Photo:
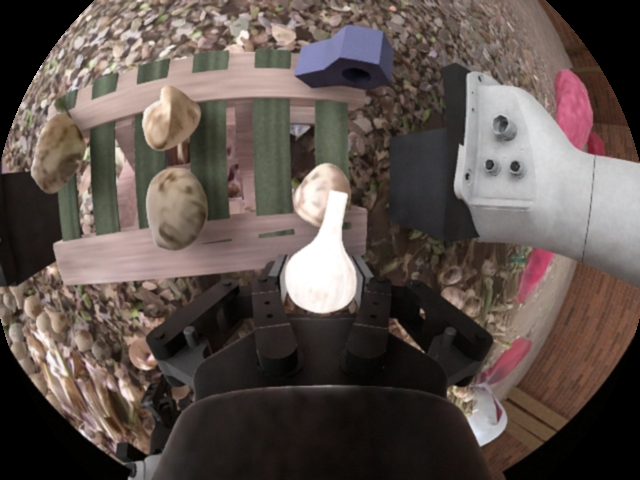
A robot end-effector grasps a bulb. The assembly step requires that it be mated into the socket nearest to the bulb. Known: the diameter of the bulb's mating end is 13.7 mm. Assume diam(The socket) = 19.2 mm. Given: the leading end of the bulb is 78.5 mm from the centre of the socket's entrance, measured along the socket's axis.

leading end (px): [339, 191]
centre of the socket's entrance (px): [356, 75]
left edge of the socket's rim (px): [341, 73]
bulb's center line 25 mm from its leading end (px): [331, 231]
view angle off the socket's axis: 60 degrees
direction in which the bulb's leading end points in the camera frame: [0.19, -0.96, -0.22]
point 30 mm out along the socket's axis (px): [349, 115]
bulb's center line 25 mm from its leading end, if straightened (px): [331, 231]
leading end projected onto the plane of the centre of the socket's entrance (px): [360, 76]
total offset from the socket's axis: 2 mm
